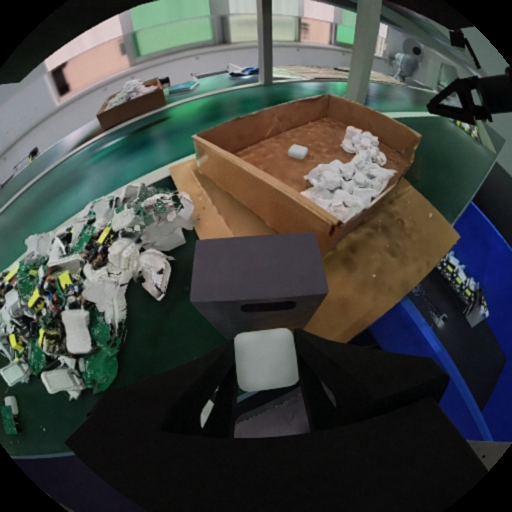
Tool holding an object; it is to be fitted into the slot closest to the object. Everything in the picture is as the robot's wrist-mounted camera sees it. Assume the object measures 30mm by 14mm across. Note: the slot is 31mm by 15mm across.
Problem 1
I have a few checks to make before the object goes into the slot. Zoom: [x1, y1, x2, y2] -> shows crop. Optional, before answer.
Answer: [180, 290, 320, 430]
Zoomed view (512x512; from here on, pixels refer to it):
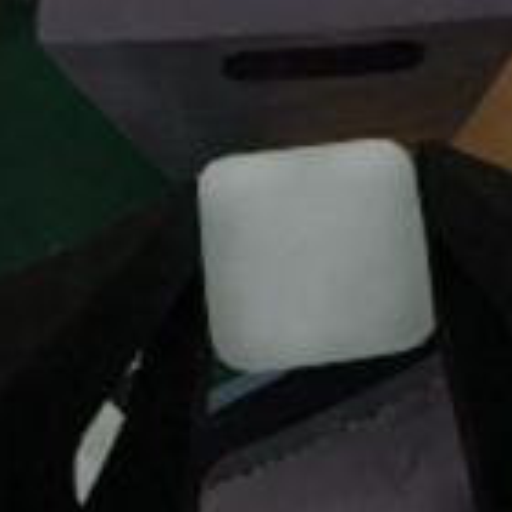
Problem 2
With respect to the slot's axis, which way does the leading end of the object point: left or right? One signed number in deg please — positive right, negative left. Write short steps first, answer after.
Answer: Leading end at (300, 150)
30 mm back along its center line: (329, 361)
If it were straight, that would be at (313, 363)
The difference has a component of 16.3 px right
At about 7.61 px/mm, that's 16.3 / 7.61 = 2.1 mm
Its back end leans asin(2.1 / 30) = 4° that way, so its leading end points left
Answer: -4
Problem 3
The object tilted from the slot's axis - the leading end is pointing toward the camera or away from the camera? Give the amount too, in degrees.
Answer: 3 deg toward
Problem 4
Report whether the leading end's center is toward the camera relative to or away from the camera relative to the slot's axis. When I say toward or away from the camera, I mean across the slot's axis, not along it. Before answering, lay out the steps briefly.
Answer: Leading end at (300, 150), slot at (324, 63)
Gap along the axis ≈ 13.7 mm
Pushed straight in, it lands at (295, 58)
Its miss has a component of 6.2 px toward the camera
Scale that way ≈ 2.12 px/mm
Offset = 6.2 / 2.12 = 2.9 mm
Answer: Toward
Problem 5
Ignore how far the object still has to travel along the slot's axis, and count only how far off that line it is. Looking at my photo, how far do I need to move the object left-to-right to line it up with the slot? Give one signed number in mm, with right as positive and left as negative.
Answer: +4.2 mm
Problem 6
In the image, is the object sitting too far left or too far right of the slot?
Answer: Left
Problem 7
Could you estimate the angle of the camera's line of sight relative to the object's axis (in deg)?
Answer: 81
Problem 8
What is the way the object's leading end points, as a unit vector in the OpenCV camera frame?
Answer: [-0.12, -0.86, 0.49]
